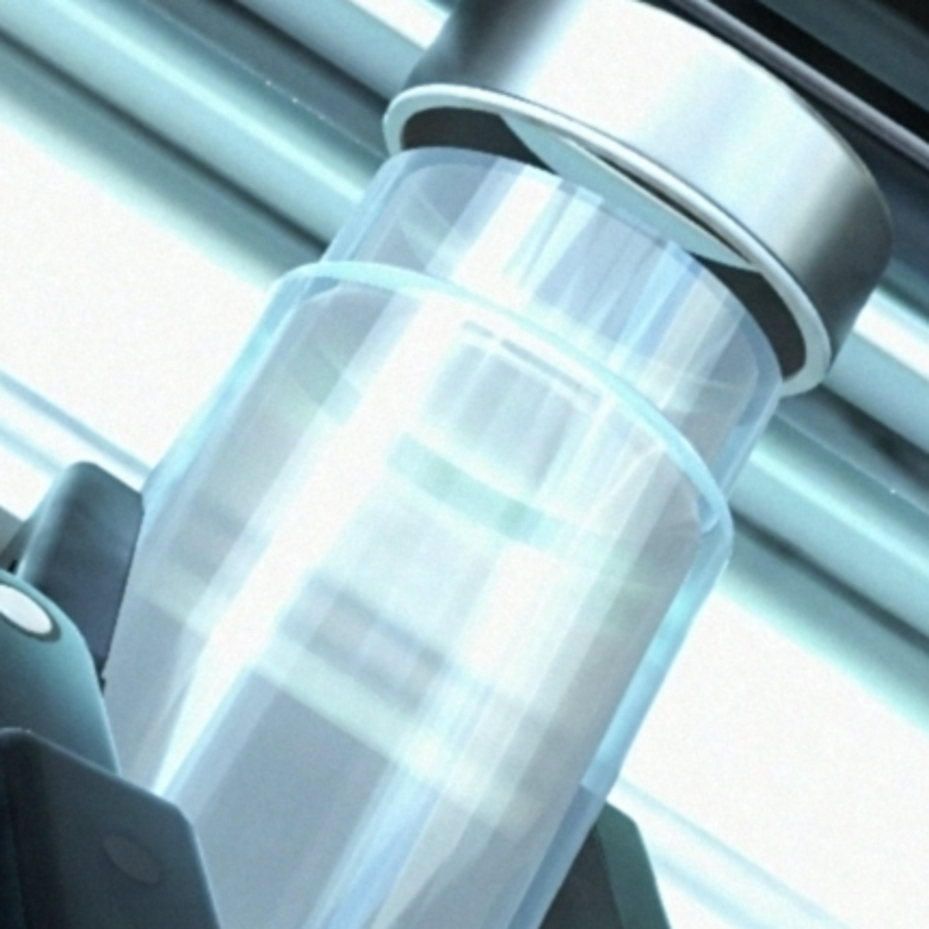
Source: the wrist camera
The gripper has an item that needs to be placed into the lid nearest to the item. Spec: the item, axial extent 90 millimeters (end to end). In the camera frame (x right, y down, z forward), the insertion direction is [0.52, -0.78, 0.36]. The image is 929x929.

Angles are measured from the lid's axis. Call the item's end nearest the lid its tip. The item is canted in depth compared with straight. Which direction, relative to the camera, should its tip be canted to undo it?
Toward the camera

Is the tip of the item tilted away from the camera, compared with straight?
Yes

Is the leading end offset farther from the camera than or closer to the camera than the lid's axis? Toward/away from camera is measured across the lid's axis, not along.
Closer

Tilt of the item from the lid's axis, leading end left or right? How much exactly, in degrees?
1 degree left
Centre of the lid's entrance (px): (597, 250)
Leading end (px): (572, 291)
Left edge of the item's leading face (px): (375, 176)
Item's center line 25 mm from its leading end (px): (428, 543)
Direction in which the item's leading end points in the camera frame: [0.48, -0.76, 0.44]
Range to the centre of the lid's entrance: 20.2 cm
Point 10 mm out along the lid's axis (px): (540, 344)
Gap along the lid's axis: 6.2 mm
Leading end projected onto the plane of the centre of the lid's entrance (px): (608, 232)
